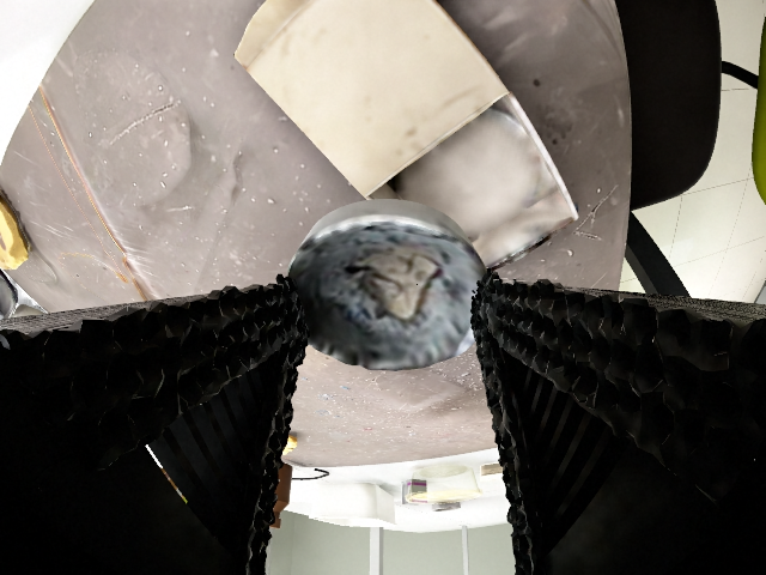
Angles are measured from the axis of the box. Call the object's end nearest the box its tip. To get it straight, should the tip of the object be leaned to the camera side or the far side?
Lean it 6° to the camera side.
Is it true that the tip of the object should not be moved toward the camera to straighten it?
No
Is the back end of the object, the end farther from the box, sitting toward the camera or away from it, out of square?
Toward the camera
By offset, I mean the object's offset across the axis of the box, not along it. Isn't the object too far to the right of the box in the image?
No
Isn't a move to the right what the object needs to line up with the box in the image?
Yes
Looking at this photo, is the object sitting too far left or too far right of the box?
It's sitting too far left.
